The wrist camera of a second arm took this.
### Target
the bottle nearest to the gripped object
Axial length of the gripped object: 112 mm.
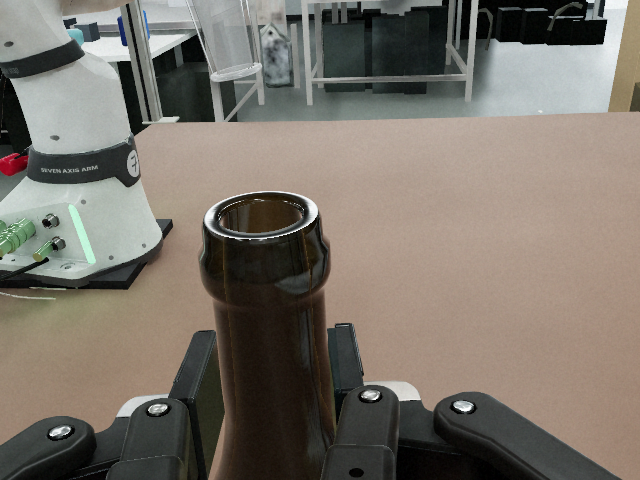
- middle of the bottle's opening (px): (261, 213)
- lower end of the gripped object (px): (237, 75)
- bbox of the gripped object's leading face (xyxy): [211, 68, 263, 83]
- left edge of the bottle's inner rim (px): (219, 217)
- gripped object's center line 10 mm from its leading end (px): (225, 31)
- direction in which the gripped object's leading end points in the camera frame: [0.21, 0.89, 0.42]
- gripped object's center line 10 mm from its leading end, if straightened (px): (232, 30)
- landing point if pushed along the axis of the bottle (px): (250, 198)
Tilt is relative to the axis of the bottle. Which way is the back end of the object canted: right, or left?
It's canted left.
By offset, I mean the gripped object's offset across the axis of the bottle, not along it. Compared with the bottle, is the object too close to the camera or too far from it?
Too far
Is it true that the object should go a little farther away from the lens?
No
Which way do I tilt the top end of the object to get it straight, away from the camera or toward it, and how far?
Toward the camera, 4 degrees
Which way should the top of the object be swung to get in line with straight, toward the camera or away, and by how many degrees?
Toward the camera, 4°
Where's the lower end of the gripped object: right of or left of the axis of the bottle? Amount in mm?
2.2 mm left
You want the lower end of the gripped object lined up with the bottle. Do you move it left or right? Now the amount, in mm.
2.2 mm right
